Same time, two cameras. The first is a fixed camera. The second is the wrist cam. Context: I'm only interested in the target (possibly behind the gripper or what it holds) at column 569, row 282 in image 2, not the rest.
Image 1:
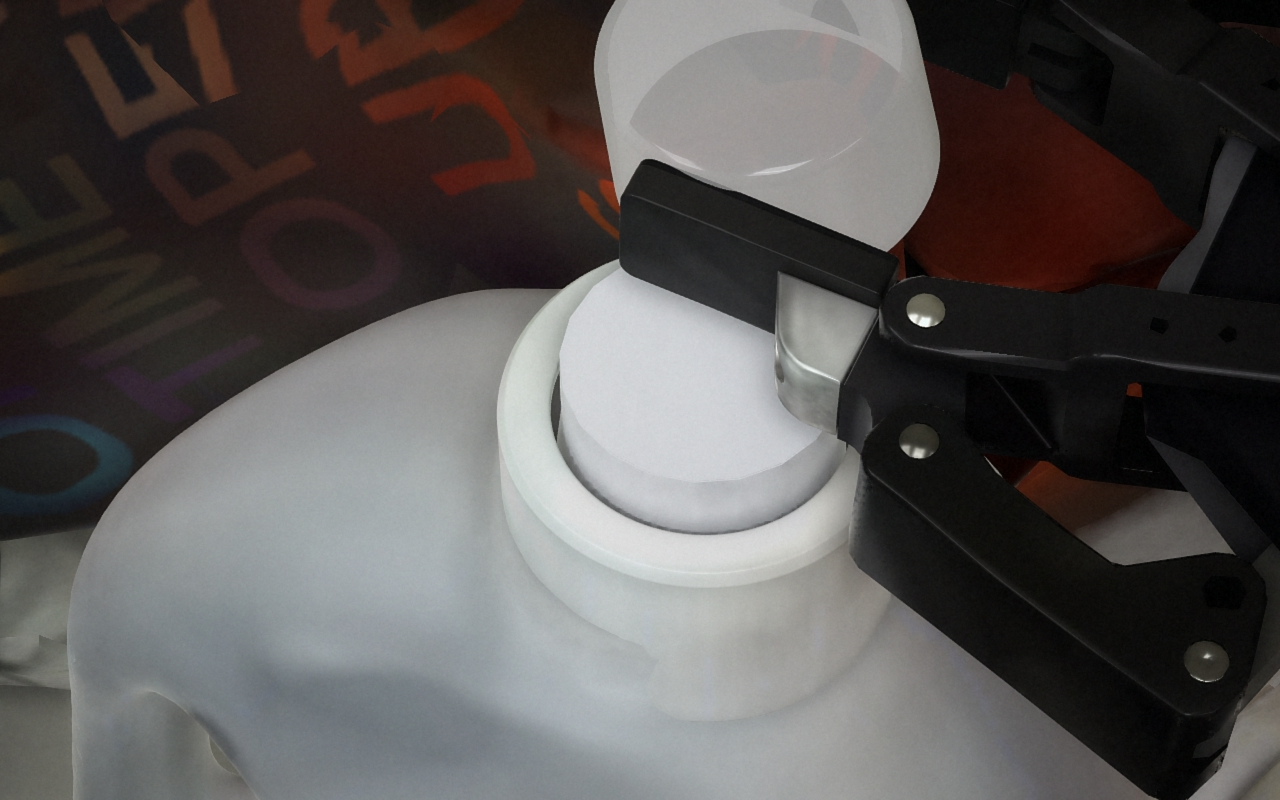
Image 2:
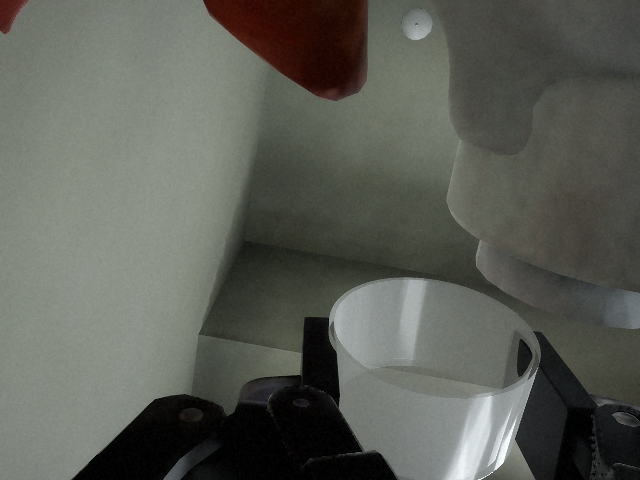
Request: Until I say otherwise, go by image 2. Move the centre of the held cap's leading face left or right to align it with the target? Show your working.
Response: Leading end at (433, 329), target at (569, 282)
Gap along the axis ≈ 15.8 mm
Pushed straight on, it lands at (449, 263)
Its miss has a component of 120.2 px left
Scale that way ≈ 4.89 px/mm
Offset = 120.2 / 4.89 = 24.6 mm
Final answer: Right

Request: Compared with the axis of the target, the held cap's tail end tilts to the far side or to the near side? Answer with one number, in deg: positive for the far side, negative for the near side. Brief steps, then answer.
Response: Leading end at (433, 329)
20 mm back along its center line: (420, 401)
If it were straight, that would be at (414, 406)
The difference has a component of 5.9 px to the far side
At about 2.32 px/mm, that's 5.9 / 2.32 = 2.5 mm
Its tail end leans asin(2.5 / 20) = 7° that way, so its leading end points to the near side
Final answer: 7

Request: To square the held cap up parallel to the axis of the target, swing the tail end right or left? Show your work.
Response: Leading end at (433, 329)
20 mm back along its center line: (420, 401)
If it were straight, that would be at (414, 406)
The difference has a component of 4.1 px right
At about 4.43 px/mm, that's 4.1 / 4.43 = 0.9 mm
Its tail end leans asin(0.9 / 20) = 3° that way, so its leading end points left
Final answer: Left
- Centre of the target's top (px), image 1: (703, 362)
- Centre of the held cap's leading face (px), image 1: (775, 156)
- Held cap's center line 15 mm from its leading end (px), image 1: (764, 94)
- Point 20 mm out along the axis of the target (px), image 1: (705, 278)
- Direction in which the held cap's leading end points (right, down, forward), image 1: [0.13, 0.53, 0.84]
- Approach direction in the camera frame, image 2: [0.16, -0.92, -0.35]
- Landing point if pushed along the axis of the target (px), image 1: (773, 223)

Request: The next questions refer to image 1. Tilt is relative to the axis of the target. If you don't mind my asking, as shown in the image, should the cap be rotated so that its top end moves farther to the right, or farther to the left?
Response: Its top end should move 7° farther to the right.

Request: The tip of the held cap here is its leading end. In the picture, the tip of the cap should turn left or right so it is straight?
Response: left
